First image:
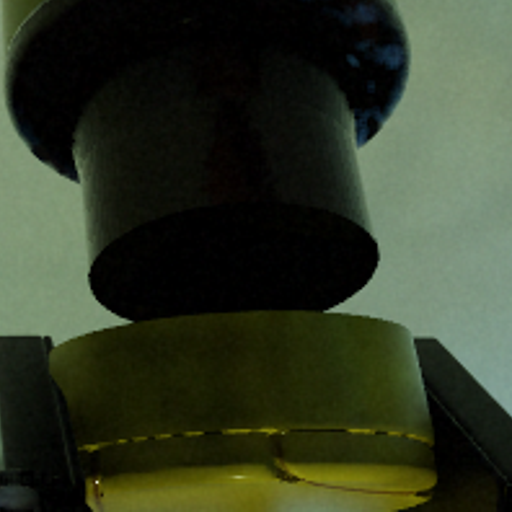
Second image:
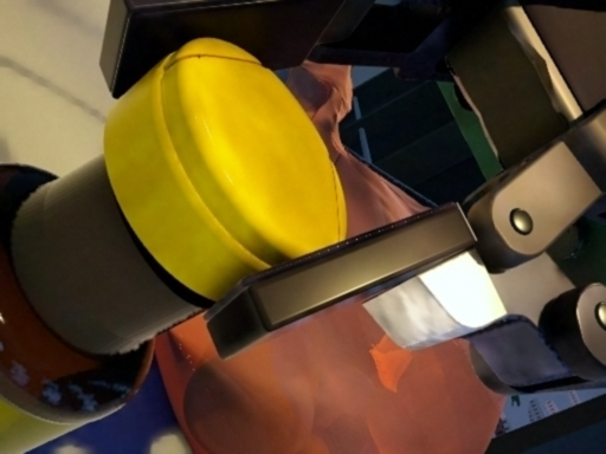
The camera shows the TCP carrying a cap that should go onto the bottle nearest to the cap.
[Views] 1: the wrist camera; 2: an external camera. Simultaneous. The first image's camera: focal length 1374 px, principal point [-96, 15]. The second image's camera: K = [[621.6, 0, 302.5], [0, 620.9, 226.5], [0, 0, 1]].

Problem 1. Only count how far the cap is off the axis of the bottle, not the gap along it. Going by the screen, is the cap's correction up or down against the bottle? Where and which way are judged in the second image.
The correction is down on the screen.
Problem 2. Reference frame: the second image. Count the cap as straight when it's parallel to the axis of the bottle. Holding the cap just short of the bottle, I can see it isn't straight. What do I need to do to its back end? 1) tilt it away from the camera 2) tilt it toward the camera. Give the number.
1
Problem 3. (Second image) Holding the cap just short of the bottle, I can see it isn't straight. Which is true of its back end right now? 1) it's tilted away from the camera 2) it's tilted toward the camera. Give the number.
2
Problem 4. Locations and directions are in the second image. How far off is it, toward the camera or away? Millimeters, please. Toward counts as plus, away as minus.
+2.3 mm
